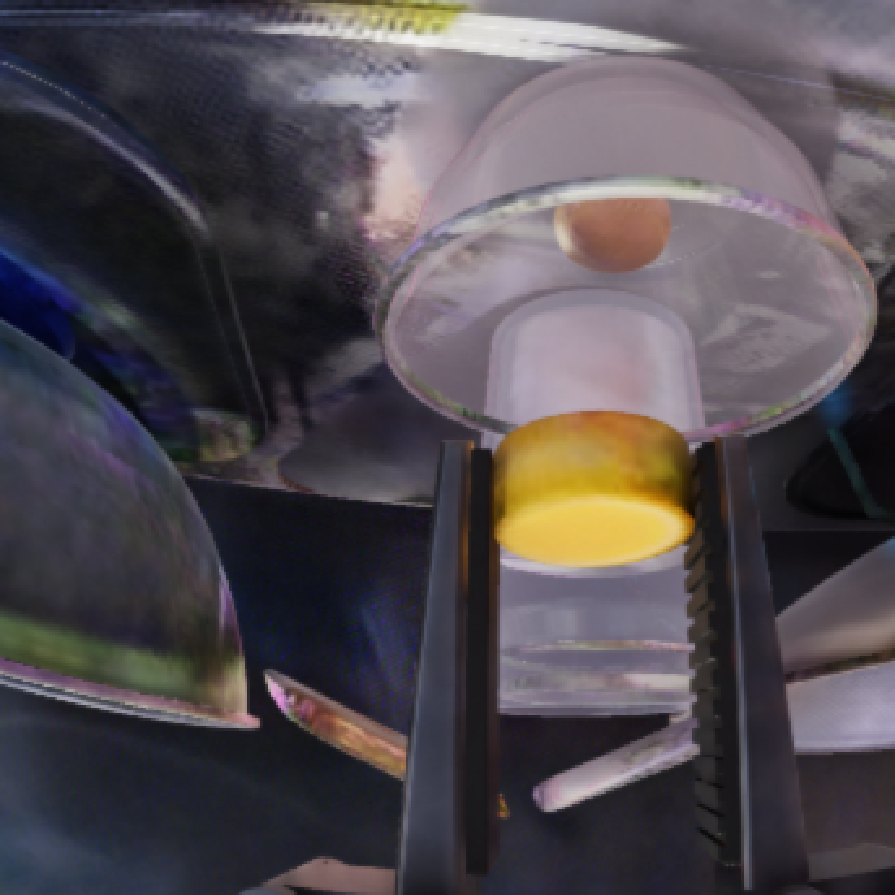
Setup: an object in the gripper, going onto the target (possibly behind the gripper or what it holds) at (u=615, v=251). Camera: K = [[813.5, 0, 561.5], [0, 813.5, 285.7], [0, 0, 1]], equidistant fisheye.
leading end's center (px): (591, 455)
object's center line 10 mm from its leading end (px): (592, 511)
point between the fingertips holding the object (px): (591, 471)
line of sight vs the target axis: 54°
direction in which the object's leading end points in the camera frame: [0.01, -0.77, 0.63]
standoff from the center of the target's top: 46.4 mm
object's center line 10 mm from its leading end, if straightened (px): (591, 513)
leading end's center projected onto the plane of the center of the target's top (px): (590, 230)

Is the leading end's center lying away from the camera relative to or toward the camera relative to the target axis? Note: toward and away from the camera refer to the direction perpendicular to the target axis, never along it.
toward

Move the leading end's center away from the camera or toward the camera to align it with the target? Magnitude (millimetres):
away, 7.2 mm

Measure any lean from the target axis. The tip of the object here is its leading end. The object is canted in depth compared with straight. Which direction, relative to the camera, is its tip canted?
Away from the camera

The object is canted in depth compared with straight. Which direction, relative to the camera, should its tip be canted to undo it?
Toward the camera
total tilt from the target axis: 5°
